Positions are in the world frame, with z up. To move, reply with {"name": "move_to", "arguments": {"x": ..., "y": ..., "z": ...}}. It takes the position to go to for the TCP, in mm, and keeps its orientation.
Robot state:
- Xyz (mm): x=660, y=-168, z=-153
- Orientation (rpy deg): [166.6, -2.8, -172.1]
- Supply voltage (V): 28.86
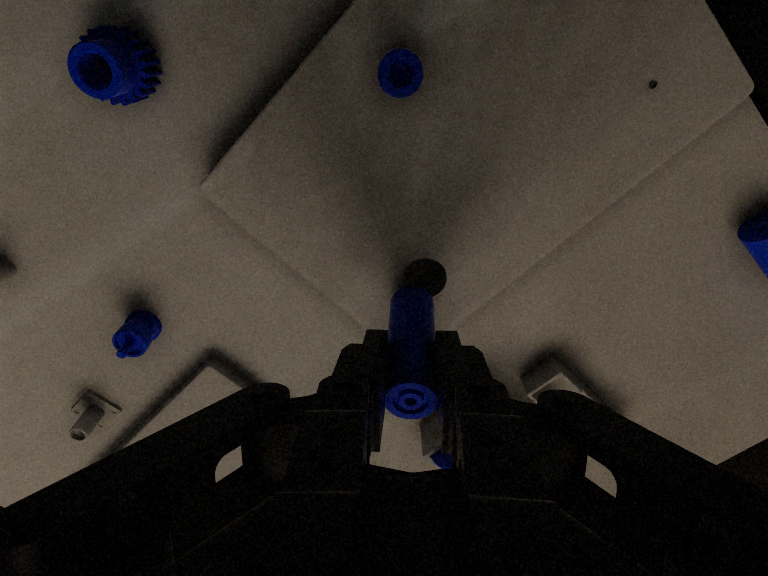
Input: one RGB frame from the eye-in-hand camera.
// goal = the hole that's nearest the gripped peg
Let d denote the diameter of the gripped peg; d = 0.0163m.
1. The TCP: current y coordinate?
-168 mm
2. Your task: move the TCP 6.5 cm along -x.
{"name": "move_to", "arguments": {"x": 595, "y": -168, "z": -153}}
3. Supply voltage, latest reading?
28.86 V
